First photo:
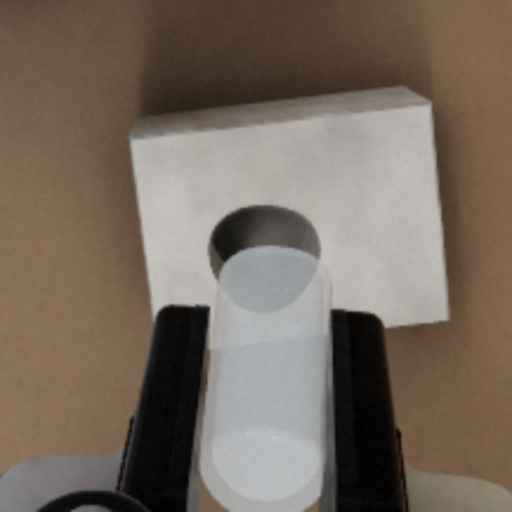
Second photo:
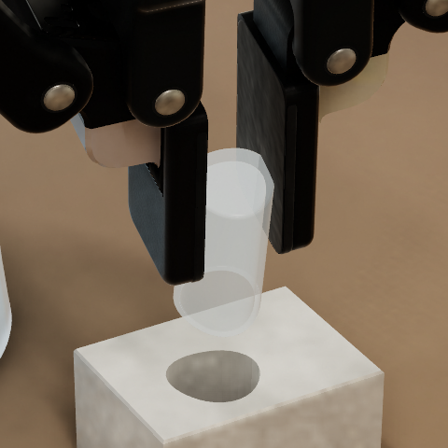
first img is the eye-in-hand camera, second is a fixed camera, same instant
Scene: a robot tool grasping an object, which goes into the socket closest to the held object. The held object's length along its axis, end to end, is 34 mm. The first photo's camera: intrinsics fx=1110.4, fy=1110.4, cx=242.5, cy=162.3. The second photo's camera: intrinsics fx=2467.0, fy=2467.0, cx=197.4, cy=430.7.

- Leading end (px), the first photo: (274, 289)
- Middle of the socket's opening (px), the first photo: (264, 257)
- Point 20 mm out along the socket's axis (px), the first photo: (272, 294)
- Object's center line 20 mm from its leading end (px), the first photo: (269, 390)
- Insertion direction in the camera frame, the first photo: [-0.04, -0.17, 0.99]
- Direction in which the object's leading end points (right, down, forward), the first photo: [0.06, -0.53, 0.85]
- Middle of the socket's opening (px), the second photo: (214, 375)
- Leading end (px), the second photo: (218, 300)
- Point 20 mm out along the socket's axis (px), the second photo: (214, 280)
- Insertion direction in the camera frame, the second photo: [0.00, 0.82, 0.57]
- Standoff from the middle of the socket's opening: 16 mm
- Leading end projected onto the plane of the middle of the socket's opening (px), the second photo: (218, 375)
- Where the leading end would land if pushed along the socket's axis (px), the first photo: (267, 259)

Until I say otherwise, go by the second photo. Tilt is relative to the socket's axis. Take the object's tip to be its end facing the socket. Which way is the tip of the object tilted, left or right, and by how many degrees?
Left, 4 degrees

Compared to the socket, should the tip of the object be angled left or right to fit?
Right.

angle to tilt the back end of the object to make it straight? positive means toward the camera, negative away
-23°

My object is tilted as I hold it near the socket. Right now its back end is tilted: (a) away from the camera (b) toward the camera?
b

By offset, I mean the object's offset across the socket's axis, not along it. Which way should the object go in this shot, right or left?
It should go left.

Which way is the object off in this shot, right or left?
It's off to the right.

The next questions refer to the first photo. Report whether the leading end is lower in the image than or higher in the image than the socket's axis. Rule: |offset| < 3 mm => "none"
none
